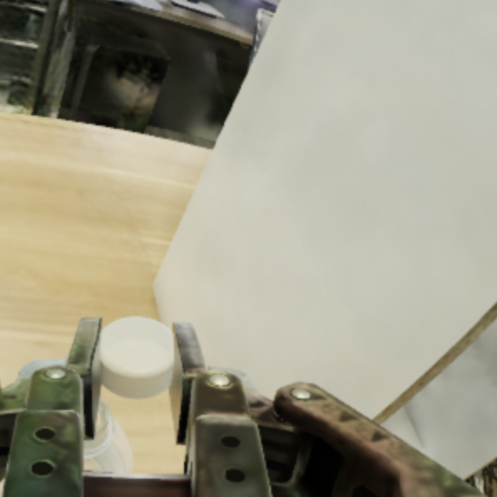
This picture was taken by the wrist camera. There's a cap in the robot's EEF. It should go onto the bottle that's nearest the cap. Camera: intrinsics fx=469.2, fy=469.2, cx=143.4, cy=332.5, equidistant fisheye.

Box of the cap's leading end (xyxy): [96, 339, 175, 399]
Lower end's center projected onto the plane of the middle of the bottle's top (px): (108, 421)
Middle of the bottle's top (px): (84, 409)
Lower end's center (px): (136, 367)
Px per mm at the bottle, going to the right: 2.7
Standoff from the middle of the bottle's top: 35.6 mm
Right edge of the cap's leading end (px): (174, 377)
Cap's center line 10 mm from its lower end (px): (137, 345)
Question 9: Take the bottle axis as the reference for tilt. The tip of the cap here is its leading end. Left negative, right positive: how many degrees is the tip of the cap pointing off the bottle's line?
15°
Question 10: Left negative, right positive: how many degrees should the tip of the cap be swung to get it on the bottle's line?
-15°
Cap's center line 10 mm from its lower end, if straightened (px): (145, 348)
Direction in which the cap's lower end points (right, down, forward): [-0.05, 0.71, 0.70]
